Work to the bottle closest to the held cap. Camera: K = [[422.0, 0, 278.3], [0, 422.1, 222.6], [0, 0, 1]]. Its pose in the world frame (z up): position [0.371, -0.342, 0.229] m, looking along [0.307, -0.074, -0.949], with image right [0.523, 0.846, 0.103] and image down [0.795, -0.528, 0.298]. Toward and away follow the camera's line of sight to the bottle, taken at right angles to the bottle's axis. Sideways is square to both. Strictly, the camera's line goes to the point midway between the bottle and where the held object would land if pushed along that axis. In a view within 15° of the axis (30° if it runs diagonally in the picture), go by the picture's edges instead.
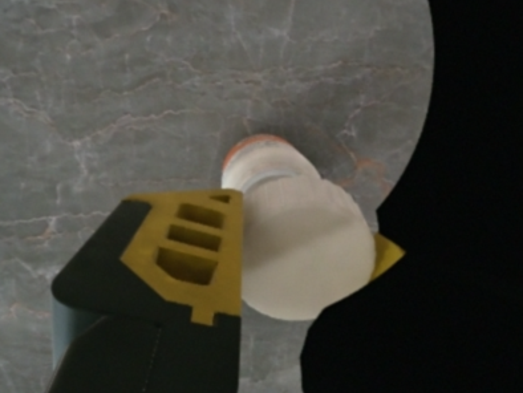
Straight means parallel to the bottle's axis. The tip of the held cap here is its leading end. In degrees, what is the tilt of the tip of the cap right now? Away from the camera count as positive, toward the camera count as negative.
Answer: -12°

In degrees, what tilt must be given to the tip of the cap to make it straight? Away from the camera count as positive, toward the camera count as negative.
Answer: +12°

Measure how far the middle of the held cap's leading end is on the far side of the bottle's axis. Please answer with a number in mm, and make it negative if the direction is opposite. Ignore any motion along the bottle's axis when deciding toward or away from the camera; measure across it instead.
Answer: -0.1

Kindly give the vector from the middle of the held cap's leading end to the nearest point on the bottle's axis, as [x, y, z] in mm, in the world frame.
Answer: [-0.4, -2.7, 0.0]

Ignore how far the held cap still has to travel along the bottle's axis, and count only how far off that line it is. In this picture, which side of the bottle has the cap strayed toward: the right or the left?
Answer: It has strayed toward the right.

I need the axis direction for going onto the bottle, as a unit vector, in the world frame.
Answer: [0.00, 0.00, -1.00]

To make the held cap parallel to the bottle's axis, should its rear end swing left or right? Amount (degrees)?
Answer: Right, 6°

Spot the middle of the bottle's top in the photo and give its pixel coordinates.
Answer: [279, 216]

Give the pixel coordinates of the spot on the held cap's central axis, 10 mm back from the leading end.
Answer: [301, 256]

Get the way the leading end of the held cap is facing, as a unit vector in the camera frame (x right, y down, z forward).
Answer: [-0.08, -0.50, 0.86]

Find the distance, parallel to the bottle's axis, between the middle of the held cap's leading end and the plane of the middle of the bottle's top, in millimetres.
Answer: 27.1 mm

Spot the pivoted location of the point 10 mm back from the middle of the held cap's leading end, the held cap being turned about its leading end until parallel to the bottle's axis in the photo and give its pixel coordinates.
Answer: [302, 249]

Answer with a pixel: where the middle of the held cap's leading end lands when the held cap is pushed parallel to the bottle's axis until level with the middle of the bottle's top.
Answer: [286, 213]
